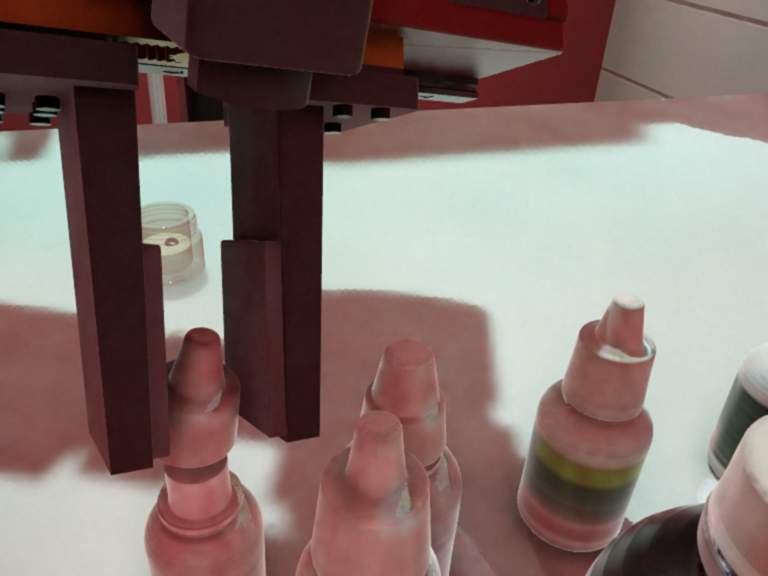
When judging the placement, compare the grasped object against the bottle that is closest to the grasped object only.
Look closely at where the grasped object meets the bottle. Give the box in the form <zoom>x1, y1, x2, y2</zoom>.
<zoom>100, 290, 320, 510</zoom>
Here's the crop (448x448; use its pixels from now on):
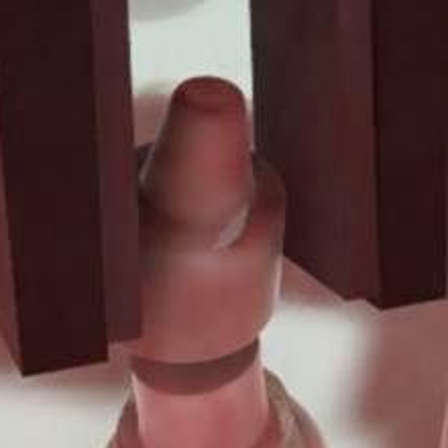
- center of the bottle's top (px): [195, 347]
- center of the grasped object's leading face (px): [182, 294]
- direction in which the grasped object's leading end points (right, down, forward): [-0.24, 0.83, 0.51]
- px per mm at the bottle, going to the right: 10.3
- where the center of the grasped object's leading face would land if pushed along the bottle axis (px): [187, 333]

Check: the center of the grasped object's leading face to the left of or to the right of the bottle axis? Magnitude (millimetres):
left, 0.6 mm

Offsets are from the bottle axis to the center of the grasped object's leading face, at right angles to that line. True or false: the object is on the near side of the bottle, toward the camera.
False

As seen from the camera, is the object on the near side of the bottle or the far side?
far

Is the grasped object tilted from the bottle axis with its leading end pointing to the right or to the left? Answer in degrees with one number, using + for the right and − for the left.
-11

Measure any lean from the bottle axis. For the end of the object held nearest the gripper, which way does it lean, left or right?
right
